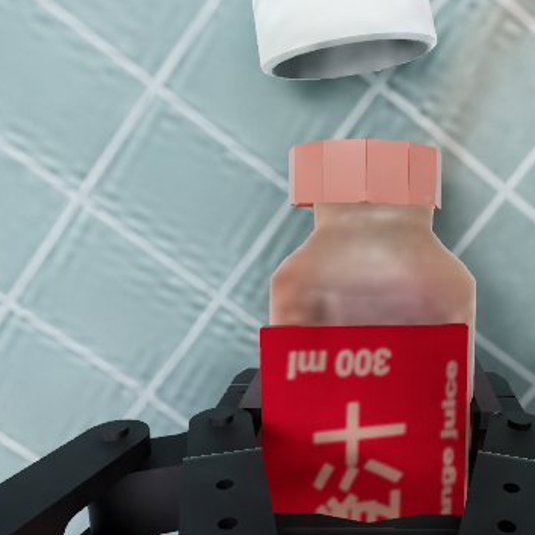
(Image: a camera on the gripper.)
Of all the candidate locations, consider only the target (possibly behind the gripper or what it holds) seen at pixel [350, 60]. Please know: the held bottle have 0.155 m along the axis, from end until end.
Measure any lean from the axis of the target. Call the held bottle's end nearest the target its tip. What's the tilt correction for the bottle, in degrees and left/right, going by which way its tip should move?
10.5° left
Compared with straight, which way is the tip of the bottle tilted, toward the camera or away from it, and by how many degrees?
Away from the camera, 6.5°
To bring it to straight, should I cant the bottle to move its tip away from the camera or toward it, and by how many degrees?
Tip toward the camera, 6.5°
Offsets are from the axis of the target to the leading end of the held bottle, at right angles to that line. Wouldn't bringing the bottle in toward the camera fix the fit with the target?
No
